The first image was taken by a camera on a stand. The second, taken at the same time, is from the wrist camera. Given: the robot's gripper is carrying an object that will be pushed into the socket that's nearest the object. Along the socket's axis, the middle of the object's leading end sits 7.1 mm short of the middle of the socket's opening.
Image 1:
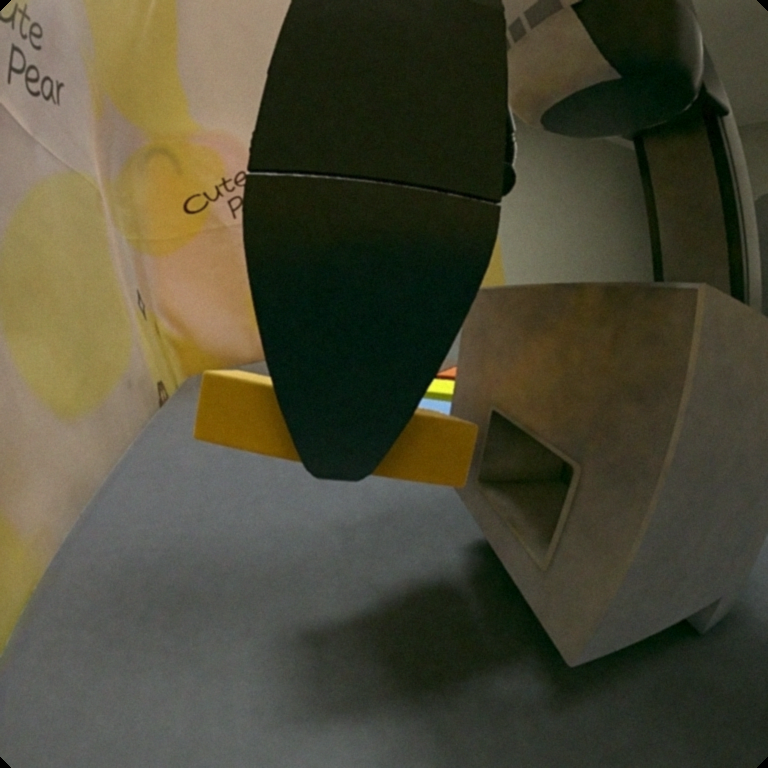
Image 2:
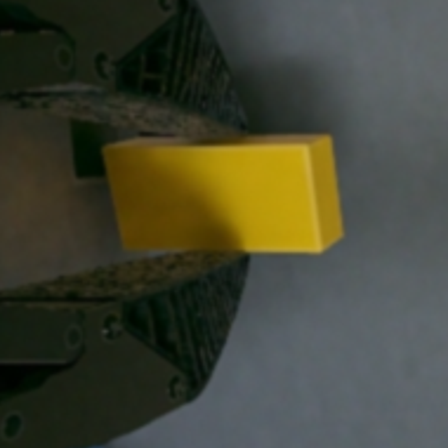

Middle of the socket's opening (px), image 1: [515, 477]
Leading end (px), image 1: [450, 444]
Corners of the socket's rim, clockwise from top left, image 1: [492, 408], [575, 467], [542, 564], [477, 481]
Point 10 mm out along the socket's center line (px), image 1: [471, 477]
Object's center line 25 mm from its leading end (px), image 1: [351, 427]
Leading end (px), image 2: [130, 193]
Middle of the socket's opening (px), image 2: [94, 115]
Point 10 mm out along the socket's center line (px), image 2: [130, 114]
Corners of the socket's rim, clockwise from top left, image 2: [62, 46], [111, 56], [122, 176], [75, 179]
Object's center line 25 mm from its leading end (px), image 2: [213, 193]
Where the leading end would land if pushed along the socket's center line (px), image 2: [105, 193]
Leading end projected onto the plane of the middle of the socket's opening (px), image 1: [477, 445]
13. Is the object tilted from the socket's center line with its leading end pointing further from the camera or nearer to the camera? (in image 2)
Further
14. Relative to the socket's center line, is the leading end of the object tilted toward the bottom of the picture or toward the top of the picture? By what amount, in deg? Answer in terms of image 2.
Up, 0.9°
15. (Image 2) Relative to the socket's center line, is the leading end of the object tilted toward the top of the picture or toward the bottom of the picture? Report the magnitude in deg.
Up, 0.9°
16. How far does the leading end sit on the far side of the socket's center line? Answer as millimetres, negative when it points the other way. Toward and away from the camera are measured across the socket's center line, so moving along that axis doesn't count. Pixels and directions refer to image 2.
+1
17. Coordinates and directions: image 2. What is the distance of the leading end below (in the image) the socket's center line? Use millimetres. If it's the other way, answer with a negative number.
+21
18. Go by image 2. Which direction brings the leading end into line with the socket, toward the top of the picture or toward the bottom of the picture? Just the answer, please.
Up
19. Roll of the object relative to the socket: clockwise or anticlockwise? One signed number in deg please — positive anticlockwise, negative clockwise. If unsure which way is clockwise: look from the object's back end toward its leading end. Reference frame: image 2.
+10.7
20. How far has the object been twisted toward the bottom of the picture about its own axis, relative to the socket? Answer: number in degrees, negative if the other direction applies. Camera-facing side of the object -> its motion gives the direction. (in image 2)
+10.7
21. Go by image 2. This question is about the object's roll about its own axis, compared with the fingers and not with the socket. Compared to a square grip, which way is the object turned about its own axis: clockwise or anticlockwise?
Anticlockwise
